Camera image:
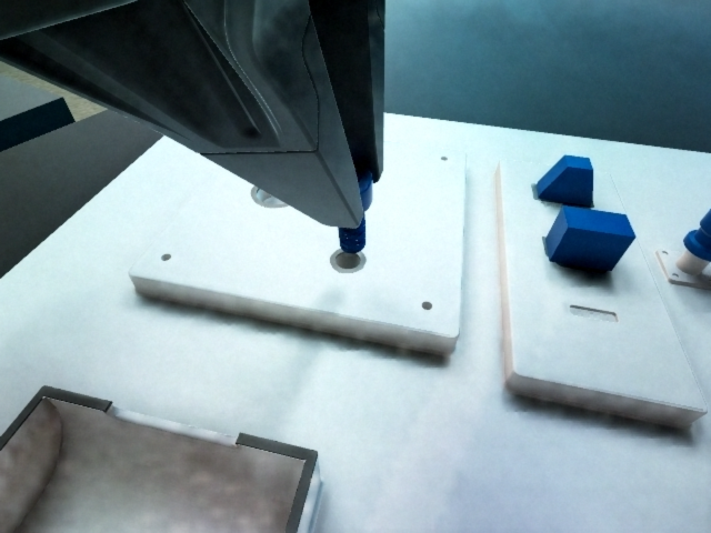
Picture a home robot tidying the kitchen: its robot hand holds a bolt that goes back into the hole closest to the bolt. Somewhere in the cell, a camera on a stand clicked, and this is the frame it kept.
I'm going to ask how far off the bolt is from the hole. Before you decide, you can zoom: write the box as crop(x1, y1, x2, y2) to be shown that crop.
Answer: crop(310, 200, 430, 320)
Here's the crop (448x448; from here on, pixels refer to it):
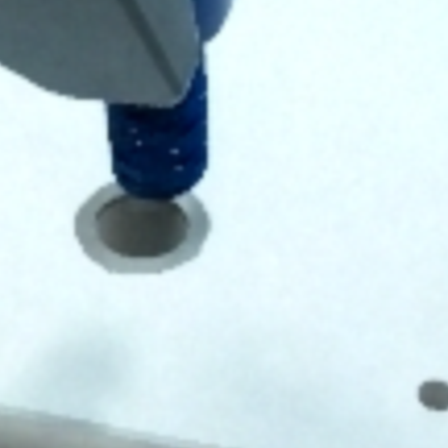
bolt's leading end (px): [160, 162]
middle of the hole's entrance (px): [141, 224]
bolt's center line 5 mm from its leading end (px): [157, 126]
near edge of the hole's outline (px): [140, 259]
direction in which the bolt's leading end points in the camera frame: [0.04, 0.53, 0.85]
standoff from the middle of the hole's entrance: 13.7 mm
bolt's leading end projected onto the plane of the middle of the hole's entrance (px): [156, 273]
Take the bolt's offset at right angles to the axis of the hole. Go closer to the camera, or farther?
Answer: Farther.
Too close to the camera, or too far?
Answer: Too close.
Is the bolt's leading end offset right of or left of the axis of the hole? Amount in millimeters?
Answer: 1.5 mm right
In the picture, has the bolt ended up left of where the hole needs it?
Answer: No
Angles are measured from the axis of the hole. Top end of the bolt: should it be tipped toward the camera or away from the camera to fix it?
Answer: away
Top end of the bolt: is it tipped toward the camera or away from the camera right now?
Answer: toward
